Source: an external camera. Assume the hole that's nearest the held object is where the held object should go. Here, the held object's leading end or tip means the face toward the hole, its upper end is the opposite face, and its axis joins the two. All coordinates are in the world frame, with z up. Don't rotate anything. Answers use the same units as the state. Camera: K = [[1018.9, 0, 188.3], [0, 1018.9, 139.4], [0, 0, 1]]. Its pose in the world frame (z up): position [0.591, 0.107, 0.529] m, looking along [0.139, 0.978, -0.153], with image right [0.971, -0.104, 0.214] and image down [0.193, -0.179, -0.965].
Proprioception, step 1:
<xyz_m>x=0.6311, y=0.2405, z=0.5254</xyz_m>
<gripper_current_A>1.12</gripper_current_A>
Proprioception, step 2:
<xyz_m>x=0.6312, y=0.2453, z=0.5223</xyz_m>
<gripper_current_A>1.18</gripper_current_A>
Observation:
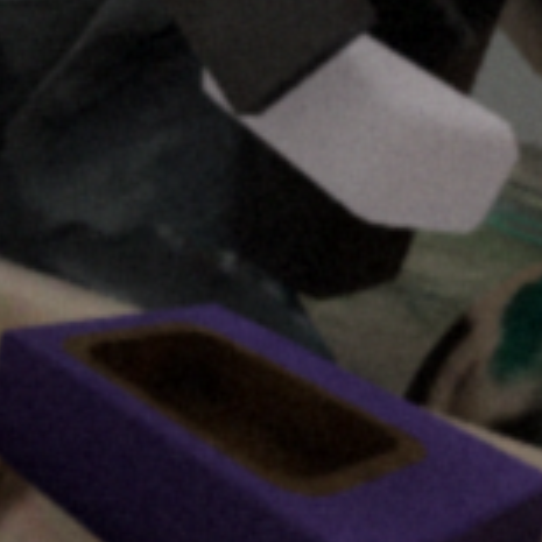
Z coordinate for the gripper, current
0.5223
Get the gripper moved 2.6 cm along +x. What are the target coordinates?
x=0.6572, y=0.2453, z=0.5223
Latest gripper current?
1.18 A
